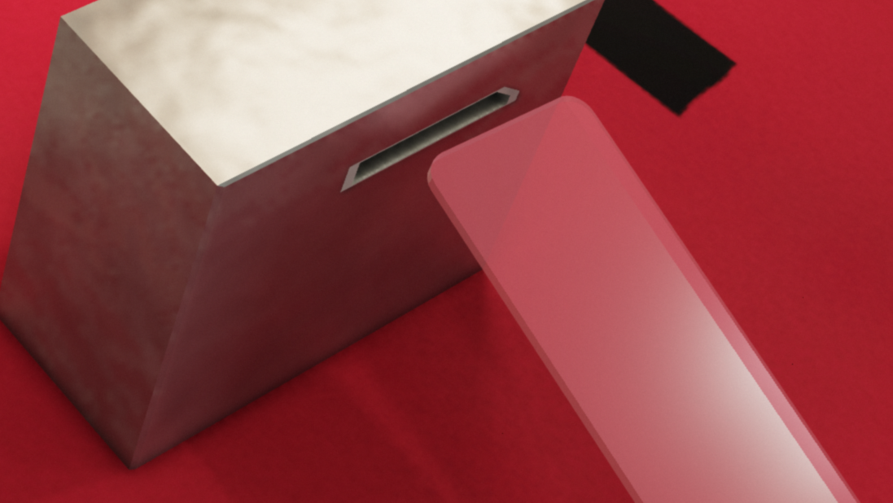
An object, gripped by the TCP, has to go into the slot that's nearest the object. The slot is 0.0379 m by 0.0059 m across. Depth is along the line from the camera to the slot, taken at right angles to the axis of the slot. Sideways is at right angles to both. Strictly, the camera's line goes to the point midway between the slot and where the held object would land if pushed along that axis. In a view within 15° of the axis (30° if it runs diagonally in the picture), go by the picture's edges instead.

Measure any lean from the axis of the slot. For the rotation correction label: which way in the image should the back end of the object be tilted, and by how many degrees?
Right, 11°
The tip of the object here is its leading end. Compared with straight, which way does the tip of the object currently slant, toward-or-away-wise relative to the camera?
Toward the camera
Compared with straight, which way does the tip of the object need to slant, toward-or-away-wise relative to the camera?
Away from the camera
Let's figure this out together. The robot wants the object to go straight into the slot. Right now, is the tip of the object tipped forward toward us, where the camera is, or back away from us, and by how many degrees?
Forward toward us, 4 degrees.
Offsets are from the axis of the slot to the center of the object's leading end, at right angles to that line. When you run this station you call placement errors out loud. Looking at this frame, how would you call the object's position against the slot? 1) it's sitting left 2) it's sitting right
2
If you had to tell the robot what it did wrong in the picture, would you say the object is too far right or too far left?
I'd say it's too far right.
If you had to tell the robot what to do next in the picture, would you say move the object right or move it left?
I'd say move it left.
